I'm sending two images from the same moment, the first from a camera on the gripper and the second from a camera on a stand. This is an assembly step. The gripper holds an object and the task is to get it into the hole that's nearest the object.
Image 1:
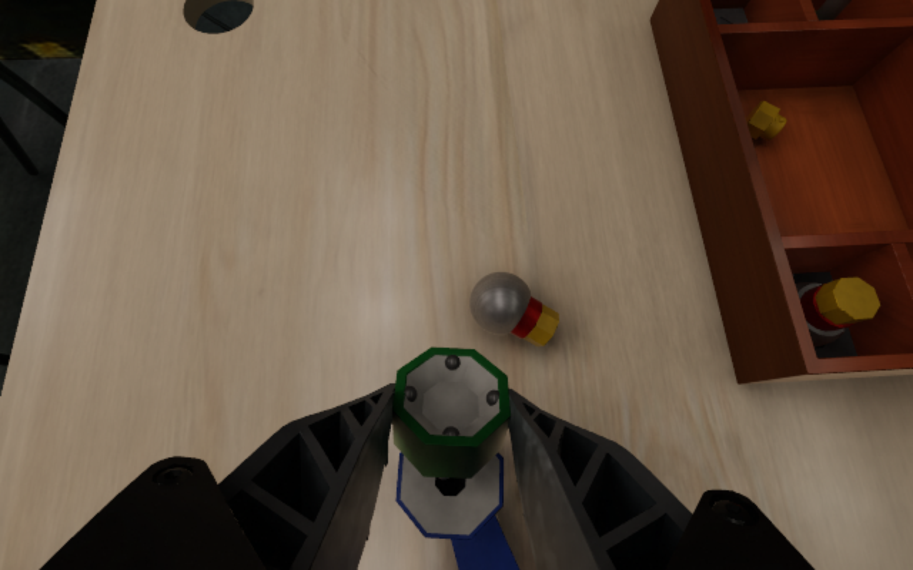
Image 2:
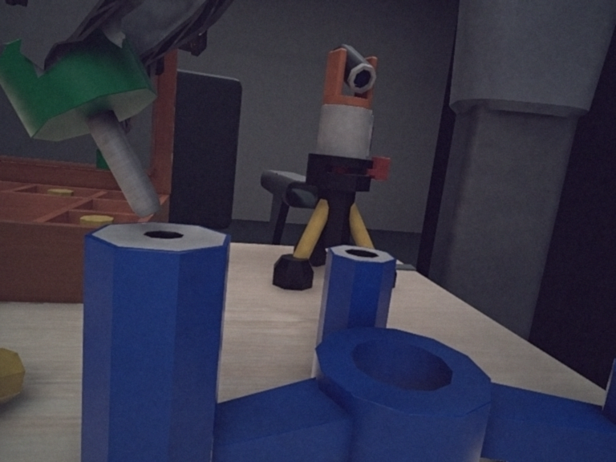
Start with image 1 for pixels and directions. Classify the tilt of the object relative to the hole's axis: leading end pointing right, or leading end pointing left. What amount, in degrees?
left, 3 degrees
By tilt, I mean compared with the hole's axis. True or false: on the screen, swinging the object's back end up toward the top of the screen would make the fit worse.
True
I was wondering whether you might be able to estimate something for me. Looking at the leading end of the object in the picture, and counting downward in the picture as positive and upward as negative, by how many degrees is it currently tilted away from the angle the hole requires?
+30°
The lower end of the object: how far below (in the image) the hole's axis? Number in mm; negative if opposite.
-3.1
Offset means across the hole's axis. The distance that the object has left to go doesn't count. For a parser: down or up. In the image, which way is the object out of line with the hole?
up
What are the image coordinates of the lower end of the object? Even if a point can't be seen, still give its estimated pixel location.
(443, 471)
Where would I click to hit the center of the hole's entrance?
(450, 479)
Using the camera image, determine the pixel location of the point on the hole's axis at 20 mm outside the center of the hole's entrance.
(450, 487)
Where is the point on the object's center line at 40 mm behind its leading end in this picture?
(451, 402)
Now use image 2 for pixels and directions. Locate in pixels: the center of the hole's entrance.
(164, 234)
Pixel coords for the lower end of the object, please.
(151, 214)
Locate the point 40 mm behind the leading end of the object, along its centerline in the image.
(75, 71)
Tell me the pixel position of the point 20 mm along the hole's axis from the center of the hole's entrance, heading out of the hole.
(167, 162)
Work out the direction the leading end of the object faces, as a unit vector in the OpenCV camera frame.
[0.41, 0.89, 0.19]
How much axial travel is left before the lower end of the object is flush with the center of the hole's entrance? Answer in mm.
5.8 mm
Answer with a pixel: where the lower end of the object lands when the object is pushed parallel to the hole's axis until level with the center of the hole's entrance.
(150, 235)
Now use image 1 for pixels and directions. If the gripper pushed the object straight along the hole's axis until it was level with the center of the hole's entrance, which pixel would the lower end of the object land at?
(444, 469)
